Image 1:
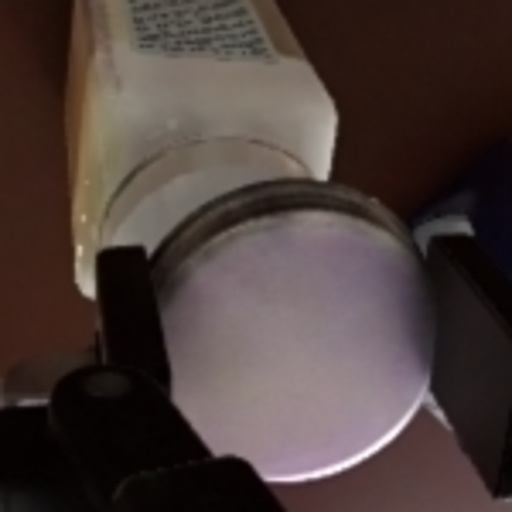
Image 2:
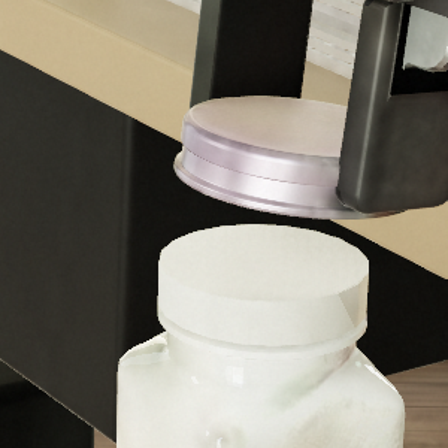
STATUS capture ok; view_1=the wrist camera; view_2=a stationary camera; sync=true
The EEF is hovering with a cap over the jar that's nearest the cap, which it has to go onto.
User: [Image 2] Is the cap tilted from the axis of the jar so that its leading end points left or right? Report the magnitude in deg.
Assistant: left, 4°

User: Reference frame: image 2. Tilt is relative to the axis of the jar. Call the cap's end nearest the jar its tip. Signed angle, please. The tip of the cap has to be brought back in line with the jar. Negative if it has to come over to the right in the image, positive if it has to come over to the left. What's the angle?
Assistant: -4°

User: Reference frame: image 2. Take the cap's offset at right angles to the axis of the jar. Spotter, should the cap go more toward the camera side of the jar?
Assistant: No

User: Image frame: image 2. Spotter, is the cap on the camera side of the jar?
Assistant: Yes

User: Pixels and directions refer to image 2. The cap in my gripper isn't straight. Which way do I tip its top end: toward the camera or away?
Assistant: Toward the camera.

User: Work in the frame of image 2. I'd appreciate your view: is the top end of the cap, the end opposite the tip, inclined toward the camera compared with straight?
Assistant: No

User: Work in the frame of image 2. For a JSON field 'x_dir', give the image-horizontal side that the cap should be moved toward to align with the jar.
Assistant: left

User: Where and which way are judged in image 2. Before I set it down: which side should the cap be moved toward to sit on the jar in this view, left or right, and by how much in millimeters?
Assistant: Left, 5.2 millimeters
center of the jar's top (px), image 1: (226, 276)
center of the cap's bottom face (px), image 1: (282, 320)
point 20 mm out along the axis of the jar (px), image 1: (246, 349)
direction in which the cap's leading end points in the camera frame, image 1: [-0.01, -0.33, 0.94]
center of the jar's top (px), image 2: (263, 261)
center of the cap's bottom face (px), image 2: (295, 183)
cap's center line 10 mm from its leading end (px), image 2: (302, 129)
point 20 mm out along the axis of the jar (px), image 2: (267, 158)
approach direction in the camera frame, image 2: [0.01, 0.92, 0.38]
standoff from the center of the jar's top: 16.6 mm
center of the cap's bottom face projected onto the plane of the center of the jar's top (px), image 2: (291, 268)
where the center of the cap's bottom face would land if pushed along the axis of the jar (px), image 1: (262, 262)
